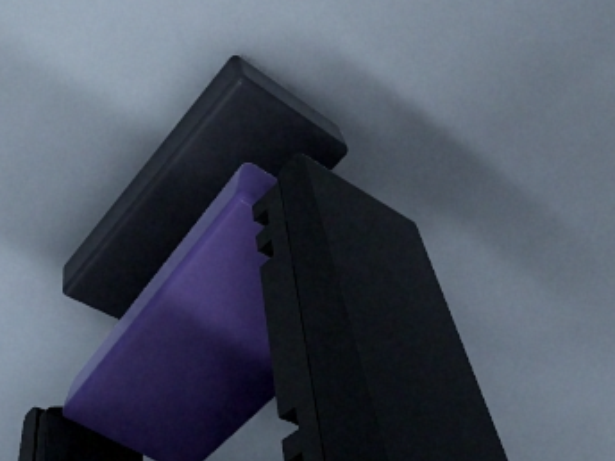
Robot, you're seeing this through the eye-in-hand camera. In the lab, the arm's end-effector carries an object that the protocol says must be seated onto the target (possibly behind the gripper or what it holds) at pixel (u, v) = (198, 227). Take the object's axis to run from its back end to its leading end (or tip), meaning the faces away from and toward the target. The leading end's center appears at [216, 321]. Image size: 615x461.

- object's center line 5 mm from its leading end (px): [210, 350]
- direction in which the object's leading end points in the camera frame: [0.12, -0.68, 0.72]
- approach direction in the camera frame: [-0.12, -0.70, 0.70]
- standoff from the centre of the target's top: 21 mm
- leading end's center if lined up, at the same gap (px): [215, 331]
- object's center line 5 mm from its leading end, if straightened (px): [221, 350]
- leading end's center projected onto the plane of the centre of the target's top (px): [199, 217]
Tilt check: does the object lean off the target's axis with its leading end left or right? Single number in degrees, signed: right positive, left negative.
+14
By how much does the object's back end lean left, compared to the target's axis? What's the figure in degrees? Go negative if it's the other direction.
+14
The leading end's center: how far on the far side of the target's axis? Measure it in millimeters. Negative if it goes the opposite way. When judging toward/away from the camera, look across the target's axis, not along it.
-2
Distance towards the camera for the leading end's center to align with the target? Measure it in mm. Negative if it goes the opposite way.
-2
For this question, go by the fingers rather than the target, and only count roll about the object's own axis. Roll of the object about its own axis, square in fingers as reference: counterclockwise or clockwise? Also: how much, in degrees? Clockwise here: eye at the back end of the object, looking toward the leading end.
counterclockwise, 6 deg
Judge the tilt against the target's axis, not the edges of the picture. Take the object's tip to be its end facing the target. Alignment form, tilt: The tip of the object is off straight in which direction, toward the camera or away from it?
The tip is off straight by 3° away from the camera.
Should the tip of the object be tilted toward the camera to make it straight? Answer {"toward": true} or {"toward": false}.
{"toward": true}
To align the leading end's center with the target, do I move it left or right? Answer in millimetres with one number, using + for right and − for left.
0
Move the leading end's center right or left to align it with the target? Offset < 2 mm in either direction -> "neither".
neither
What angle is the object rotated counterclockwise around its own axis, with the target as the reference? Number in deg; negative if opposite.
+6
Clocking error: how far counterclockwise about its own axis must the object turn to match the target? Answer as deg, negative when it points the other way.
-6
